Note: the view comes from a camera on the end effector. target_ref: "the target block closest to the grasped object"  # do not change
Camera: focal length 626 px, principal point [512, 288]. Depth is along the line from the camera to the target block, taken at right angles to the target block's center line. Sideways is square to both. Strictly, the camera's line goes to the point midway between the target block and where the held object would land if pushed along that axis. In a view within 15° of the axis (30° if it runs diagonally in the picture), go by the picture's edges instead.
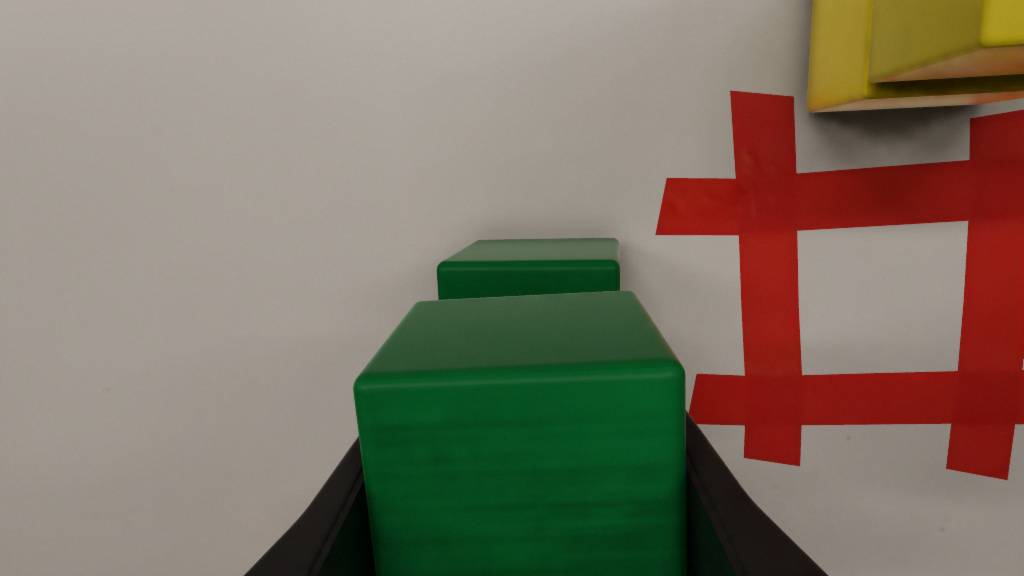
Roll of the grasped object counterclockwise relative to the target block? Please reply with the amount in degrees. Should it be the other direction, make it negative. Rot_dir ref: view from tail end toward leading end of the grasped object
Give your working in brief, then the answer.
Across its leading end, its midline runs from [423, 402] to [637, 393]
Matched to the target block, that would run from [423, 400] to [637, 395]
So it's rolled about 1° counterclockwise
Final answer: +1
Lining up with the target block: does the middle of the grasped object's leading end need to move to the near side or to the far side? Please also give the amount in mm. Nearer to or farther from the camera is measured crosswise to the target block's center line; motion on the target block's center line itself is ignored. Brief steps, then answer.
Leading end at [529, 397], target block at [527, 352]
Gap along the axis ≈ 26.0 mm
Pushed straight on, it lands at [543, 362]
Its miss has a component of 1.7 px to the far side
Scale that way ≈ 3.48 px/mm
Offset = 1.7 / 3.48 = 0.5 mm
Final answer: near side, 0.5 mm
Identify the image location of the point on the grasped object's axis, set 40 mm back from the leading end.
[526, 488]
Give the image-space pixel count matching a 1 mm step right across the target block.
3.7
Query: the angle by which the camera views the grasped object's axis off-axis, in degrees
22 degrees
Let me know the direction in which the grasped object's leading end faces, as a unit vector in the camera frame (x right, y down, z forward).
[0.04, -0.21, 0.98]
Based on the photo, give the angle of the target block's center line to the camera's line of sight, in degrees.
20 degrees
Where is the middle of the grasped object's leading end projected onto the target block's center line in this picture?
[509, 386]
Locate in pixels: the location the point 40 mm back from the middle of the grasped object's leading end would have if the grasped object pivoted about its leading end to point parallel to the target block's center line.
[494, 486]
